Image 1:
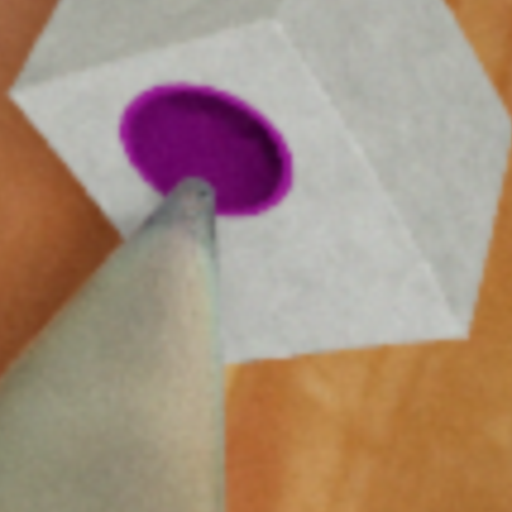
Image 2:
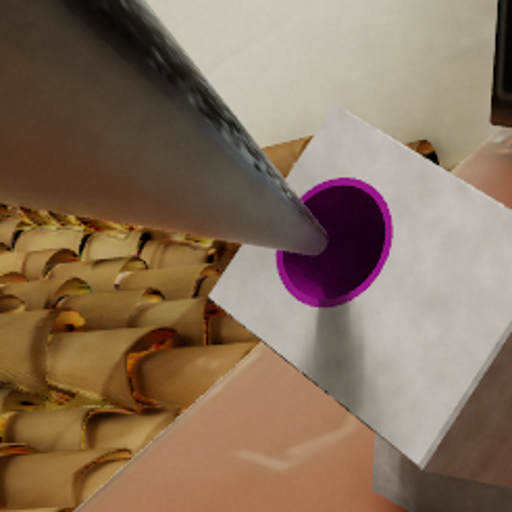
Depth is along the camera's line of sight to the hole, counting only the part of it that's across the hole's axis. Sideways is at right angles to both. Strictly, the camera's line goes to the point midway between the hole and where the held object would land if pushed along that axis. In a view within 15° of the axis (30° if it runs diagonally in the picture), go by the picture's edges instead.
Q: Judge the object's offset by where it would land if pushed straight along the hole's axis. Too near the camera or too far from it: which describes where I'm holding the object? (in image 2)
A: Too near the camera.
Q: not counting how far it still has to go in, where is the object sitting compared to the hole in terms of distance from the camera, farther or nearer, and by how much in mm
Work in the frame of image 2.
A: nearer, 2 mm
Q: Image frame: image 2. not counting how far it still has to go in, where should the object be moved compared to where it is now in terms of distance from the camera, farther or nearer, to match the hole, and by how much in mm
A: farther, 2 mm
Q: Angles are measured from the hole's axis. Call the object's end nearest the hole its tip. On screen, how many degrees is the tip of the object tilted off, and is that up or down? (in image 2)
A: 2°, down
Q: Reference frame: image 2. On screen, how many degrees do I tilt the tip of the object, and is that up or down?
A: 2°, up
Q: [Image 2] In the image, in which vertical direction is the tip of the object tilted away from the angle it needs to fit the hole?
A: Down
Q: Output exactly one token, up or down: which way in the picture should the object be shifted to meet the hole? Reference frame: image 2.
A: up
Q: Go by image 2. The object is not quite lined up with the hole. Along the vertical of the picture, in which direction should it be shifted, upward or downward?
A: Upward
